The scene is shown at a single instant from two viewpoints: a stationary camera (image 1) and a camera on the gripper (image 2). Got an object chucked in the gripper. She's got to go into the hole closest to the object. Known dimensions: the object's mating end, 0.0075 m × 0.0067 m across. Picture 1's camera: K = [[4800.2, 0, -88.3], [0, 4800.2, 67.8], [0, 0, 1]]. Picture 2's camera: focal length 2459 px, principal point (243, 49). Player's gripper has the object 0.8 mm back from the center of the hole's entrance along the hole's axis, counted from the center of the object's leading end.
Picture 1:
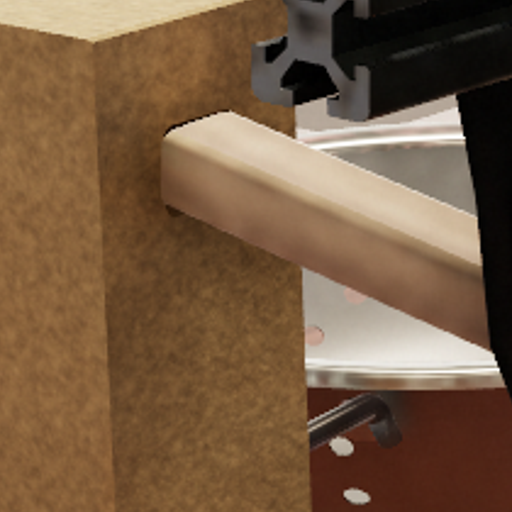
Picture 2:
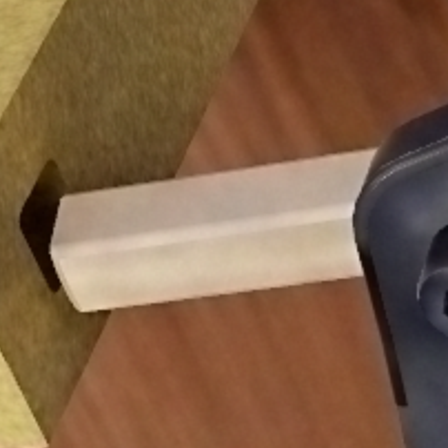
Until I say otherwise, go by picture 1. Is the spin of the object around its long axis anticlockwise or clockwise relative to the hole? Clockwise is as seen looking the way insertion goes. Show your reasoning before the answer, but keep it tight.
Across its leading end, its midline runs from (190, 192) to (191, 117)
Matched to the hole, that would run from (188, 192) to (193, 116)
So it's rolled about 5° anticlockwise
Answer: anticlockwise
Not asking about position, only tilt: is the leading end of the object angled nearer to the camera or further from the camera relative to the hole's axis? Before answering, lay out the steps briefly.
If it were straight, the object would be seen about 47° from end-on
It's seen about 50° from end-on
Its rear end leans 50 - 47 = 3° further from the camera, so its leading end points nearer to the camera
Answer: nearer
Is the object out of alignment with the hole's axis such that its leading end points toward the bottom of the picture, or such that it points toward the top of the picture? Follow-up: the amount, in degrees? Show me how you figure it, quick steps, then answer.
Leading end at (190, 154)
30 mm back along its center line: (469, 274)
If it were straight, that would be at (474, 214)
The difference has a component of 59.8 px toward the bottom of the picture
At about 13.19 px/mm, that's 59.8 / 13.19 = 4.5 mm
Its rear end leans asin(4.5 / 30) = 9° that way, so its leading end points toward the top of the picture
Answer: up, 9 deg
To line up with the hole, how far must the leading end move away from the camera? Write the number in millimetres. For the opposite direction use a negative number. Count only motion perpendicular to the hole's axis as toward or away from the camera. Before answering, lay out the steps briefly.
Picture 1: leading end at (190, 154), hole at (201, 162)
Picture 2: leading end at (64, 254), hole at (52, 225)
Let g be the gap along the axis, d the offset away from picture 1's camera, and s the offset downward in picture 1
s ≈ -0.5 mm
In picture 1 it looks -0.9 mm out along the axis: 0.73 g + 0.68 d = -0.9
In picture 2 it looks 0.9 mm out along the axis: 0.87 g - 0.18 d + 0.46 s = 0.9
Solving: g = 0.8 mm, d = -2.2 mm
Answer: +2.2
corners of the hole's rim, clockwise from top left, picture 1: (162, 128), (235, 106), (239, 197), (166, 219)
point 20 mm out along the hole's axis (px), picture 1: (386, 202)
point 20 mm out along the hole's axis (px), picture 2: (286, 219)
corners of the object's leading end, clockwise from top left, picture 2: (55, 191), (88, 255), (73, 317), (39, 253)
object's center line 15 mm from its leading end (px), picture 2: (246, 231)
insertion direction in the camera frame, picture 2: [-0.91, 0.05, 0.42]
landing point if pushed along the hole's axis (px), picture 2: (55, 254)
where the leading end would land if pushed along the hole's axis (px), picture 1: (183, 153)
